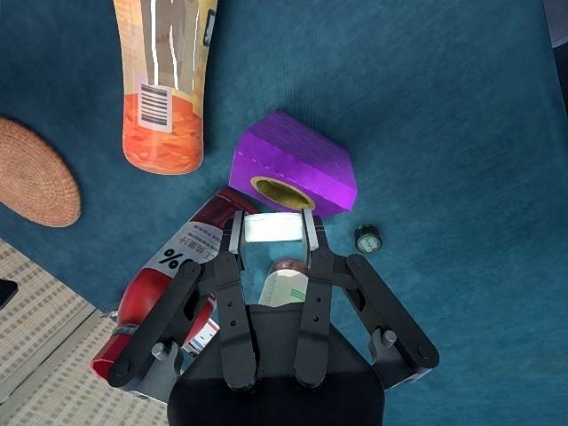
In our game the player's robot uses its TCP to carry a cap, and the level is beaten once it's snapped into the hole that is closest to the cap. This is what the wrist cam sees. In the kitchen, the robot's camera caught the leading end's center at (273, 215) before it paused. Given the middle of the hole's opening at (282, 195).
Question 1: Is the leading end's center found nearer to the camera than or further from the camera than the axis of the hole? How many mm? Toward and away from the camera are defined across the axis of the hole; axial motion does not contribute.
Hard to tell from this view: somewhere between 7.0 mm nearer and 3.0 mm further. A closer look or another angle would help.
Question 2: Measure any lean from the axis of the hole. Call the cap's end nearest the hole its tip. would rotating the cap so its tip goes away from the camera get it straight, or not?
yes
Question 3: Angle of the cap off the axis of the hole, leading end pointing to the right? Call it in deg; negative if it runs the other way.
-26.0
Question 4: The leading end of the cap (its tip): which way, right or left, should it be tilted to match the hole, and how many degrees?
Right, 26.0°
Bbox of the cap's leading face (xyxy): [244, 212, 301, 218]
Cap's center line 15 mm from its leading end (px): (274, 237)
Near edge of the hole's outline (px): (286, 186)
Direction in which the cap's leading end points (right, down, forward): [-0.05, -0.99, 0.11]
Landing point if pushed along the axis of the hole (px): (282, 195)
